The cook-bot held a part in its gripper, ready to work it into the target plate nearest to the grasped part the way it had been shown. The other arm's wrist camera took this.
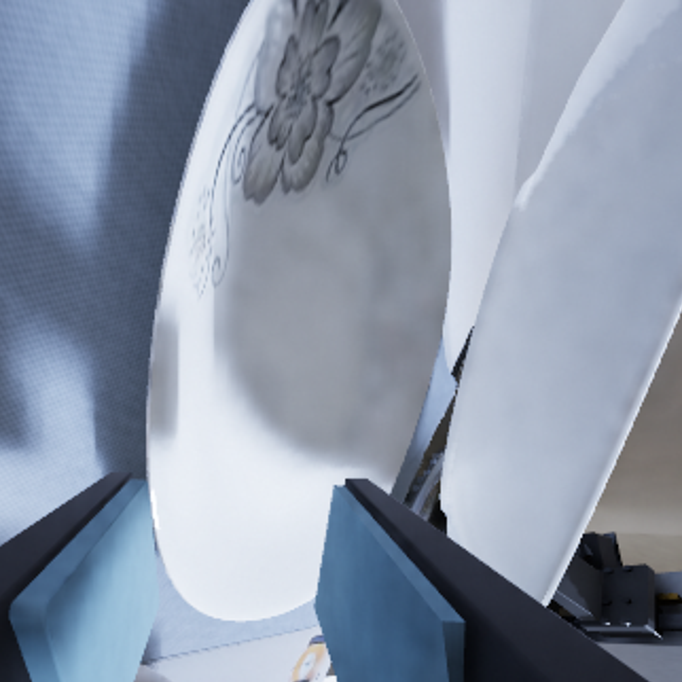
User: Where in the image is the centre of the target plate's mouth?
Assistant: (348, 409)
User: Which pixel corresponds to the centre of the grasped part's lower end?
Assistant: (483, 376)
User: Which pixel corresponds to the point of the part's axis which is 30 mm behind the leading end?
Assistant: (582, 374)
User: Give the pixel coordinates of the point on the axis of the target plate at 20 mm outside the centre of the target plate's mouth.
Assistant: (392, 415)
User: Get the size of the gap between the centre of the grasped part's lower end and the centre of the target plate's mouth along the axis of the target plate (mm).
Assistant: 43 mm
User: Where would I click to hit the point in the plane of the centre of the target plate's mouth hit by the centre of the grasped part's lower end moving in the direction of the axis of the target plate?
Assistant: (381, 370)
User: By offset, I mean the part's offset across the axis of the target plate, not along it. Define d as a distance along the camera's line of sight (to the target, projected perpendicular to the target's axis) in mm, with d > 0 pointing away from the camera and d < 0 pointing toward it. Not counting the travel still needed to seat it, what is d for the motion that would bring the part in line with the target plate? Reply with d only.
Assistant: -27
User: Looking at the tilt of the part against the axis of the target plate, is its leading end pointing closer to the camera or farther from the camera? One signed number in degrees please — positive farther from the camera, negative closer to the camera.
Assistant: -4
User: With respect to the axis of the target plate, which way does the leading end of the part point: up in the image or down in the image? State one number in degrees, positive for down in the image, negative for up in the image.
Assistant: 4
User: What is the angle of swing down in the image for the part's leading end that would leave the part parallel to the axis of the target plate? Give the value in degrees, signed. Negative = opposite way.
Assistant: -4
